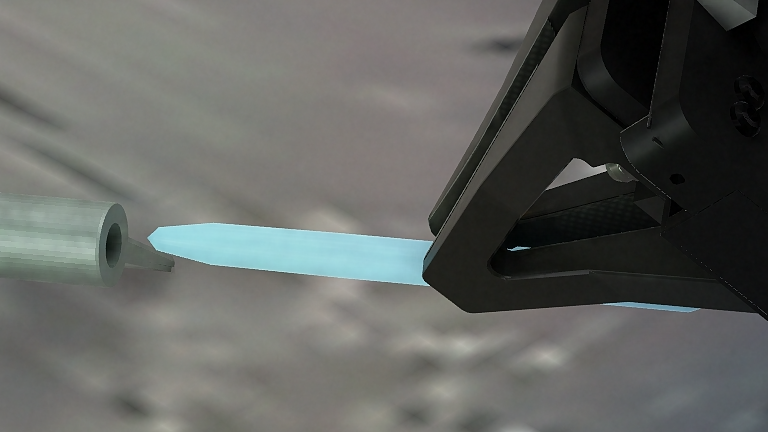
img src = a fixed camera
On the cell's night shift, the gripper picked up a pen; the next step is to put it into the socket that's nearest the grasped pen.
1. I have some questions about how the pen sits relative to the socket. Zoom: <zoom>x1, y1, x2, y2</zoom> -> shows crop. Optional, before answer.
<zoom>40, 100, 320, 380</zoom>
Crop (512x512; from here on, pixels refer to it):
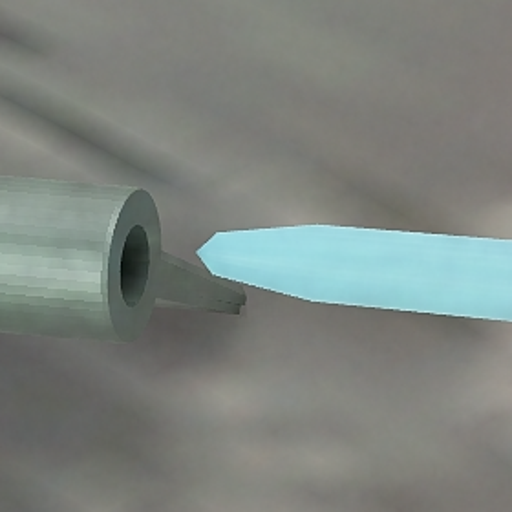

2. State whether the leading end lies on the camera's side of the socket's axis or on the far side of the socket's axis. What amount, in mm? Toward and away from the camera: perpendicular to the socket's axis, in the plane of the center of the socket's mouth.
Far side, 3.9 mm

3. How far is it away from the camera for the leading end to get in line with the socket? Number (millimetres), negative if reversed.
-3.9

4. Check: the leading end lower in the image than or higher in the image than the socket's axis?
Higher

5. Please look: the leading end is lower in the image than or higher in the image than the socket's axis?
Higher

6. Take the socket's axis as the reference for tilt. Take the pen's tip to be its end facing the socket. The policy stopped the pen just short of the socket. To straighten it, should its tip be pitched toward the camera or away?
Its tip should be pitched away from the camera.

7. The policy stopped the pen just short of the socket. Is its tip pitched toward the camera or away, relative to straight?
Its tip is pitched toward the camera.
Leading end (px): [196, 252]
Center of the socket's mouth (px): [134, 265]
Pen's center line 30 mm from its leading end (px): [473, 277]
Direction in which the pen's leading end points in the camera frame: [-0.98, -0.09, 0.17]
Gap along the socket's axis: 5.3 mm
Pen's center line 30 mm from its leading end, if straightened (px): [467, 276]
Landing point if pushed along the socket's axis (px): [149, 247]
